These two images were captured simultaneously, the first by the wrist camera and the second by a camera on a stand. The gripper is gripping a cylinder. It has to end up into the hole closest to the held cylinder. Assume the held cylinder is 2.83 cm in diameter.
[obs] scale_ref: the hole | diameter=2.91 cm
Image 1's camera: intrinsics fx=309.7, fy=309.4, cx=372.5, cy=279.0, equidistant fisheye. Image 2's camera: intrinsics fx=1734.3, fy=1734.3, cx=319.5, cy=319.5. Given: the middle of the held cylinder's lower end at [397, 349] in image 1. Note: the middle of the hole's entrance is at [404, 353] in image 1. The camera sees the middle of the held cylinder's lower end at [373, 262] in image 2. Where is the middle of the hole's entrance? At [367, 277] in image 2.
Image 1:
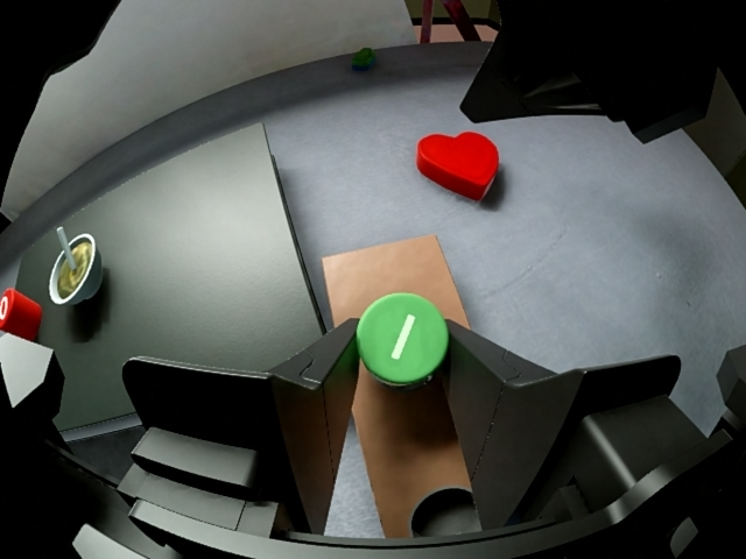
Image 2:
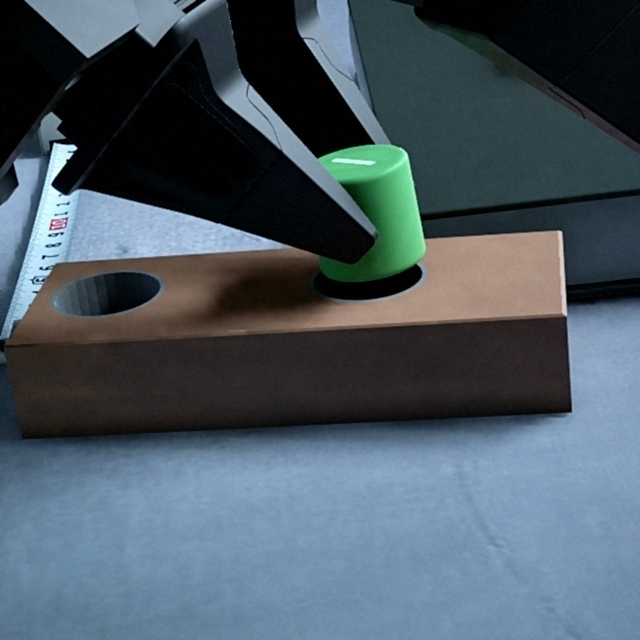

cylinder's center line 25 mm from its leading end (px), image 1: [402, 338]
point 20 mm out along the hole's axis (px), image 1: [409, 341]
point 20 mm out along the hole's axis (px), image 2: [360, 207]
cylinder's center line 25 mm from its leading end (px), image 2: [355, 174]
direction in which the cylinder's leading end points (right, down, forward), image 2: [0.20, 0.90, 0.38]
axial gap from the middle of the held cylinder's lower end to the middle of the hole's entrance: 3.3 mm
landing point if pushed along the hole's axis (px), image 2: [375, 273]
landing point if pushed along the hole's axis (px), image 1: [397, 351]
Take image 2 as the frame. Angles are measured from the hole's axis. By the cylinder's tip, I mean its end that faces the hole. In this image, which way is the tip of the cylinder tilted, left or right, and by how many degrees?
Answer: Right, 5 degrees
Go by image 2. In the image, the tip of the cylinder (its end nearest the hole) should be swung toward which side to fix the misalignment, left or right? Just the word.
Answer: left
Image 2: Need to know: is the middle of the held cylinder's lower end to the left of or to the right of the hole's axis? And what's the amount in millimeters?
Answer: right, 2.0 mm
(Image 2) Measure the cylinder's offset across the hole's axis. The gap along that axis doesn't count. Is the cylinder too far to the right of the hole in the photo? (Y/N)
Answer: Y
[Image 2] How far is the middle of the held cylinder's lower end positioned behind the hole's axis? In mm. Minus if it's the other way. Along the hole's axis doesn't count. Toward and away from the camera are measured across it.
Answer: +2.3
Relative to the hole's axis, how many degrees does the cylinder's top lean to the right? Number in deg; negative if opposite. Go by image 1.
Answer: 0
